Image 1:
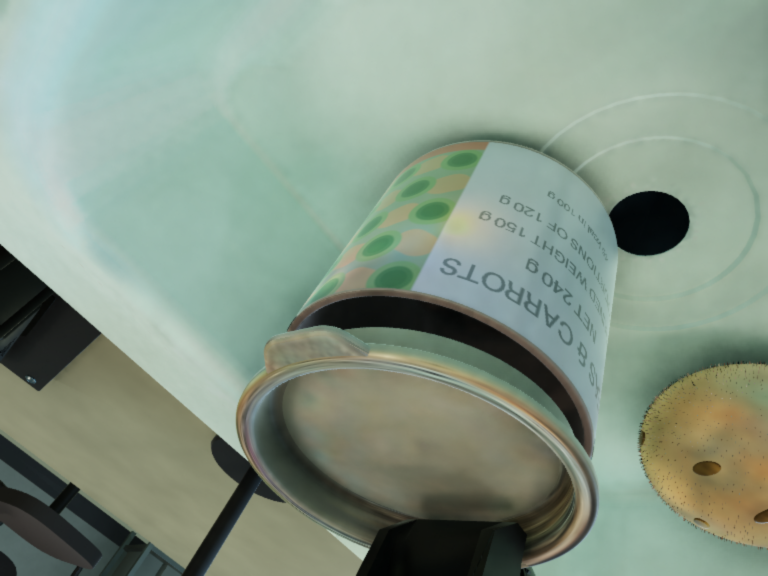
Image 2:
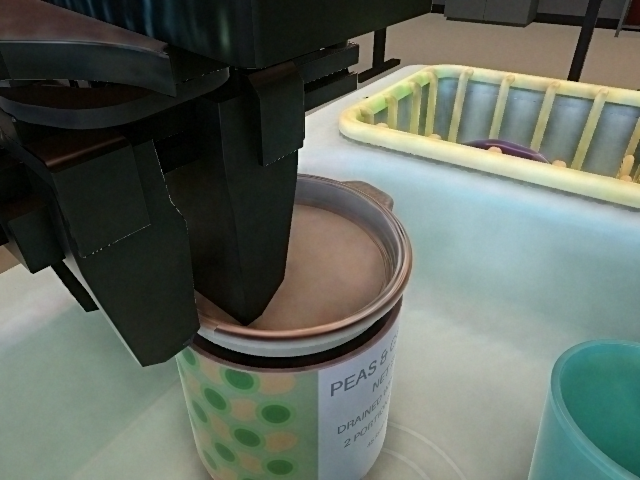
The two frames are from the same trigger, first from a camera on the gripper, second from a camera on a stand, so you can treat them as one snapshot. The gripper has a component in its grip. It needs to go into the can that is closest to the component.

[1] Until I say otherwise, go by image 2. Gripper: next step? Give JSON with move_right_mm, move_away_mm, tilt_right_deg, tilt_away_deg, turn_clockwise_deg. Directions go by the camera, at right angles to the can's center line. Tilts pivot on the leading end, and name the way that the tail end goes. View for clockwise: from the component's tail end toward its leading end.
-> {"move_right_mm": 0.4, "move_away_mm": 0.3, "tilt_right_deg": -2, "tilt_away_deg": 6, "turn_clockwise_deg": 0}
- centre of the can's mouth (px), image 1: (423, 414)
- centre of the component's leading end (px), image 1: (415, 438)
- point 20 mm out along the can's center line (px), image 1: (386, 505)
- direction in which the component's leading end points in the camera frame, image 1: [0.26, -0.64, 0.72]
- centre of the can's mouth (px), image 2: (285, 282)
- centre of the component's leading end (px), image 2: (282, 266)
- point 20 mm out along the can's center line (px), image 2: (282, 218)
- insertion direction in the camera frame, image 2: [0.00, 0.83, 0.55]
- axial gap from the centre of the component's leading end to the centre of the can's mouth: 5.5 mm
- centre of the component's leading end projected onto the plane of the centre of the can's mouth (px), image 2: (283, 283)
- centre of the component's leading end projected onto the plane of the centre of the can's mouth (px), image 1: (424, 415)
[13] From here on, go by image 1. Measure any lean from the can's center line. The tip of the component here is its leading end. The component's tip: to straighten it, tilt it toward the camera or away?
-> Toward, by 2°.
